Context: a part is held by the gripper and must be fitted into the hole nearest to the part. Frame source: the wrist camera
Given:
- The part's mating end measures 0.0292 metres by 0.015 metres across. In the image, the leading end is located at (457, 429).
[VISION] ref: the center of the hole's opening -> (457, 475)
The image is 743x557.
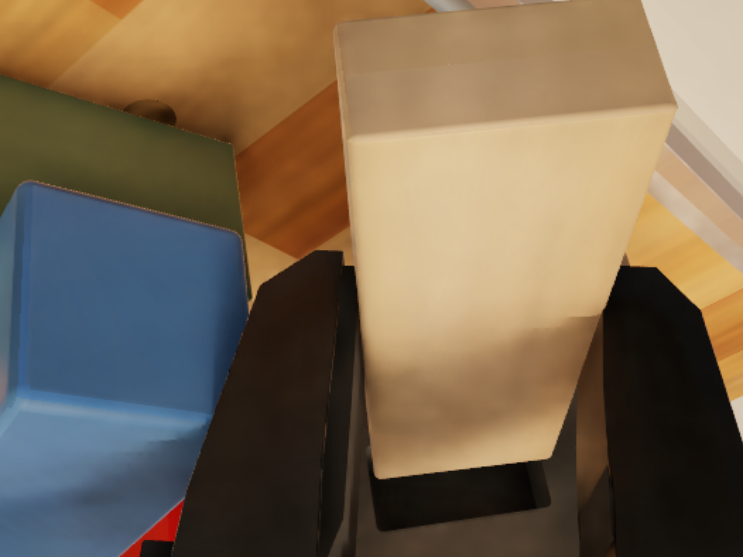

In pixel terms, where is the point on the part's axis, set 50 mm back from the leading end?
(472, 268)
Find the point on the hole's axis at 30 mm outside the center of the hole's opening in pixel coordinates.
(468, 395)
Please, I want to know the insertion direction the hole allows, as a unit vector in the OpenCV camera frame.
[-0.02, 0.55, 0.84]
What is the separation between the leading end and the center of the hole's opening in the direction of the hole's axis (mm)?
10.1 mm
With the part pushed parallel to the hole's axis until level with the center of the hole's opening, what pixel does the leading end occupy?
(454, 454)
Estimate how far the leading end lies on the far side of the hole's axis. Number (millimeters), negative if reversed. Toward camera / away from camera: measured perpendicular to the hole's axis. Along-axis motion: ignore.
3.9
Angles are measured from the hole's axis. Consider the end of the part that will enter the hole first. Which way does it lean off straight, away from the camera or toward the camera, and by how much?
Away from the camera, 2°
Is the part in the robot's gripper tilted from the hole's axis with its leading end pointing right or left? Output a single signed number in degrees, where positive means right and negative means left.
1
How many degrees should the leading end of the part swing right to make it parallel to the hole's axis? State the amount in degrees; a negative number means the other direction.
-1
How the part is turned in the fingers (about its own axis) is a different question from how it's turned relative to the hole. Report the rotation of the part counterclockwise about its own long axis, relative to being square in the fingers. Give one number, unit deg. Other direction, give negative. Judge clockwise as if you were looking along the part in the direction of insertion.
10
